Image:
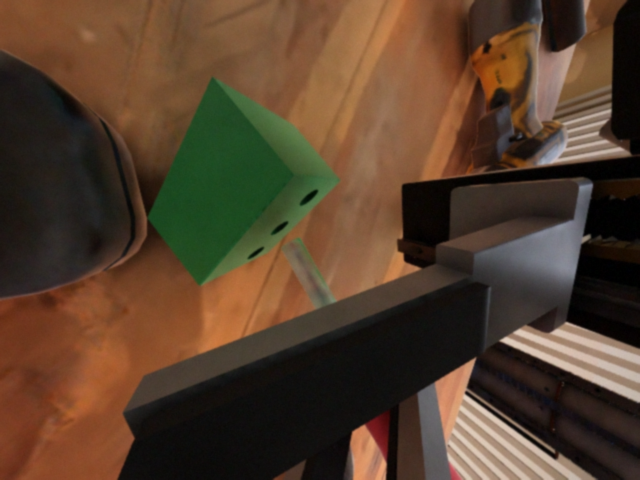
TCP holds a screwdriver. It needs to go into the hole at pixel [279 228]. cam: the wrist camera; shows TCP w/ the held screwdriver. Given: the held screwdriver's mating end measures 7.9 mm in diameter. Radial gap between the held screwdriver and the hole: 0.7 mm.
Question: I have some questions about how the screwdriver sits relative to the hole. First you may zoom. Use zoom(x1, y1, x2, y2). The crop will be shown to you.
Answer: zoom(220, 160, 370, 310)
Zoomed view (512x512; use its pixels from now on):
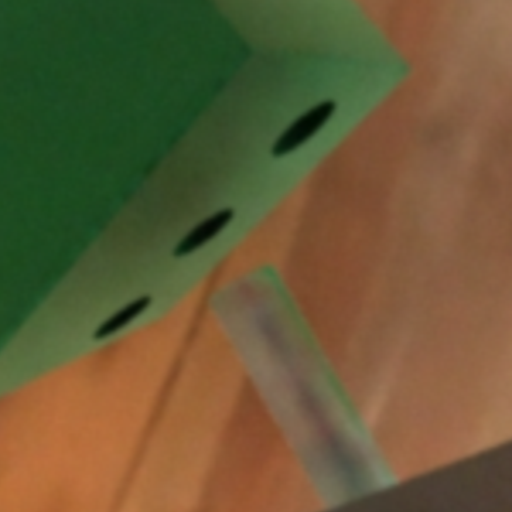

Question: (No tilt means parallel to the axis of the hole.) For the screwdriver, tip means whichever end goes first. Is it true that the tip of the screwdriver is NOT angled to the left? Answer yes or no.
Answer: yes

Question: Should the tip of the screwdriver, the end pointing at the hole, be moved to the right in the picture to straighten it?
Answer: No

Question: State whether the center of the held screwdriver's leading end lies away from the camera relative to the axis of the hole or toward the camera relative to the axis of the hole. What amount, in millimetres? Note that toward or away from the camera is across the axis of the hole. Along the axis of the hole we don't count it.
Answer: 13.9 mm toward

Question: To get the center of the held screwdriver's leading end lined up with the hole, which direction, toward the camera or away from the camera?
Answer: Away
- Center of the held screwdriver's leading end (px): (240, 282)
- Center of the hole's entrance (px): (204, 232)
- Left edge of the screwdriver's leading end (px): (206, 301)
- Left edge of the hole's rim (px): (174, 256)
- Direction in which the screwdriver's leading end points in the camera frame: [-0.50, -0.86, 0.06]
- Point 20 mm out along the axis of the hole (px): (304, 356)
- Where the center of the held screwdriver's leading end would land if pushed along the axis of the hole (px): (182, 211)
